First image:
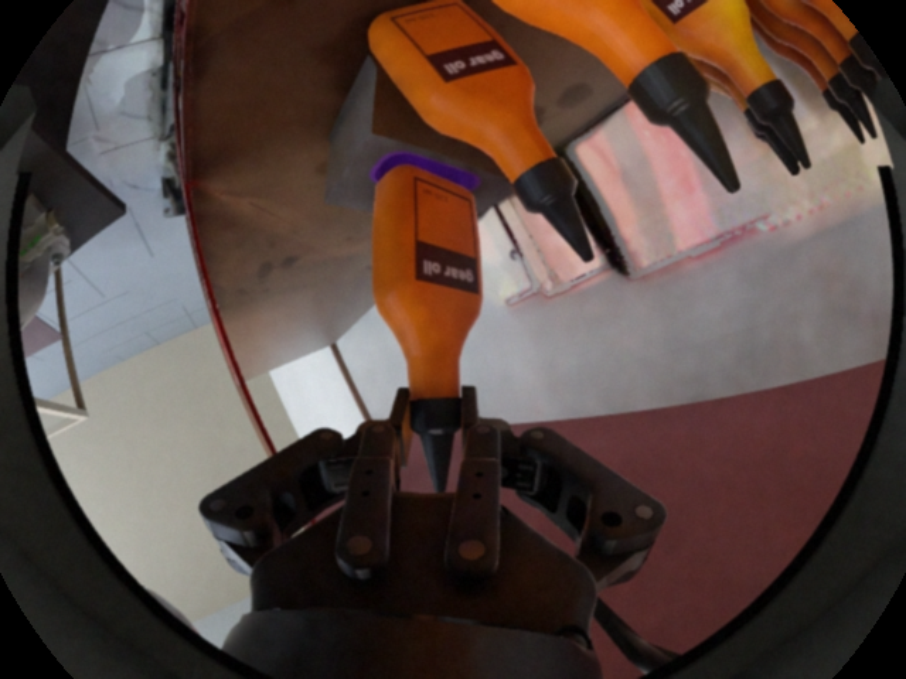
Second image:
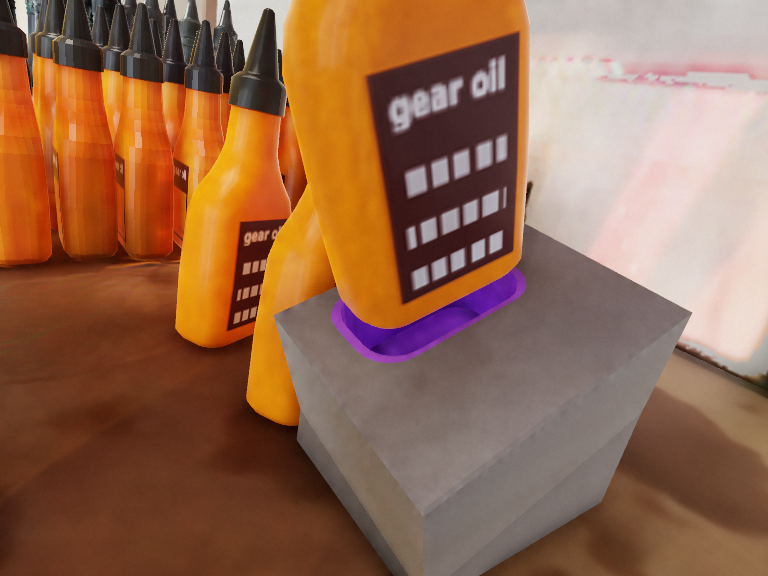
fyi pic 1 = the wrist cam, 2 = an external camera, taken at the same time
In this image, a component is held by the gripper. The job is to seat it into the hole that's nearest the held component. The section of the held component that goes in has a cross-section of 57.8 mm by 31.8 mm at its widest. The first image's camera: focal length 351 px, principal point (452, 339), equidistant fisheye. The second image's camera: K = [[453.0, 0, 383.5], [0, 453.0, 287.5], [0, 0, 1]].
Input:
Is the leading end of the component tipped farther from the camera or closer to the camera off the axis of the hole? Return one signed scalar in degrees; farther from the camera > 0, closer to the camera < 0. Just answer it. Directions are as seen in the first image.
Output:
6

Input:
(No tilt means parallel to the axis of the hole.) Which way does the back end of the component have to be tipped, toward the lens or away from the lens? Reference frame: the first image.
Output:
Away from the lens

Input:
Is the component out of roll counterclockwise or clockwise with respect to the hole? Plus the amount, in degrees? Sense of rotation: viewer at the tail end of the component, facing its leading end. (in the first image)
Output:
4° clockwise

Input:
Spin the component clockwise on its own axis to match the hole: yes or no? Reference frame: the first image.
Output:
No

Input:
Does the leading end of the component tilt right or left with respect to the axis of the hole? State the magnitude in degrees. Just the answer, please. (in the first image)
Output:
0°

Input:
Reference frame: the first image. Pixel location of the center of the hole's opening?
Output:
(426, 178)

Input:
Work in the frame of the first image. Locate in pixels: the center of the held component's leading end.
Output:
(426, 188)

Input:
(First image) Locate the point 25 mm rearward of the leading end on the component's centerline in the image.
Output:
(427, 225)

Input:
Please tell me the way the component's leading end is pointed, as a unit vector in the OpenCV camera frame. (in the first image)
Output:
[-0.06, -0.98, 0.21]

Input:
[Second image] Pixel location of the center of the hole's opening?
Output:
(431, 295)

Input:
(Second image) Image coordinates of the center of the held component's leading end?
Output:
(431, 279)

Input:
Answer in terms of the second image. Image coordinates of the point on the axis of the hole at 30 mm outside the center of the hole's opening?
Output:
(432, 214)

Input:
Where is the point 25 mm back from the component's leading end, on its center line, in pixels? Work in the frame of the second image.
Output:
(424, 208)

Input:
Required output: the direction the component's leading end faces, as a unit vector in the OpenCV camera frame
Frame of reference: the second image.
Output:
[0.14, 0.78, 0.60]

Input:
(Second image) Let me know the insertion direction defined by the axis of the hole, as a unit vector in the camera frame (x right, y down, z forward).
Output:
[0.05, 0.77, 0.64]

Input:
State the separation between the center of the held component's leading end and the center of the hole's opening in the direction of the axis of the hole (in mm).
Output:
6.8

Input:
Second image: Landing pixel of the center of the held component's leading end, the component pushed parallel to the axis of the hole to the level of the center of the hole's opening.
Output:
(431, 296)

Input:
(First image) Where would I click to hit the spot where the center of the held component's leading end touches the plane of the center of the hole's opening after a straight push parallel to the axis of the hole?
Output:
(426, 178)

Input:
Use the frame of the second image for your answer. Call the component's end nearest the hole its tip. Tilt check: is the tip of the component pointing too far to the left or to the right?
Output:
right

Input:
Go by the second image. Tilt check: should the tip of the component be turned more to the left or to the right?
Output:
left
